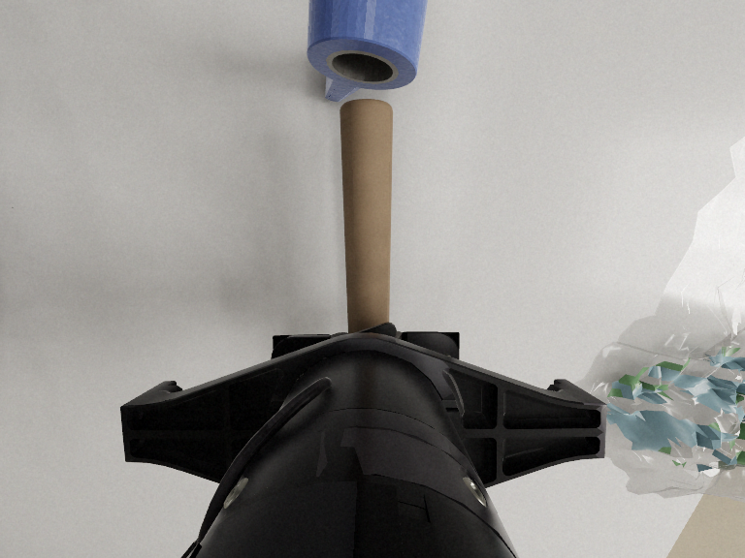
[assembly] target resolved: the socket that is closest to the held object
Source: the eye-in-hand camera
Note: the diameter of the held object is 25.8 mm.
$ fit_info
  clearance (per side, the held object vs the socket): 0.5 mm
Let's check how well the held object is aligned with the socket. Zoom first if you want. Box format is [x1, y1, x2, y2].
[240, 20, 540, 320]
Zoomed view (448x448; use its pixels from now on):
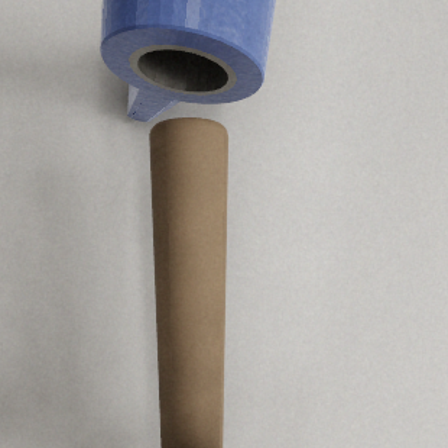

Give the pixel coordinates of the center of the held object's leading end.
(188,127)

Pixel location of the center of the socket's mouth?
(183,73)

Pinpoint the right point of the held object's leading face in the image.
(227,127)

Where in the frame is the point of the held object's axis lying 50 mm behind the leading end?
(190,286)

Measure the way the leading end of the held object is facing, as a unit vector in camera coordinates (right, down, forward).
[0.00, -0.95, -0.32]

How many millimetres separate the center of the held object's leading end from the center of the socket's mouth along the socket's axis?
11.5 mm

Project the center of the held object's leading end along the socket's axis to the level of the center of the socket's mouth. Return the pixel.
(193,85)

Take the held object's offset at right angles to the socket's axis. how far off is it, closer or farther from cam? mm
farther, 7.7 mm

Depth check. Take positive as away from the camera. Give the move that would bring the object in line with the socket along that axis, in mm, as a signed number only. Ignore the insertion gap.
-7.7

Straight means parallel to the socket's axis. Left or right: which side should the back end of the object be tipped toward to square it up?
Left
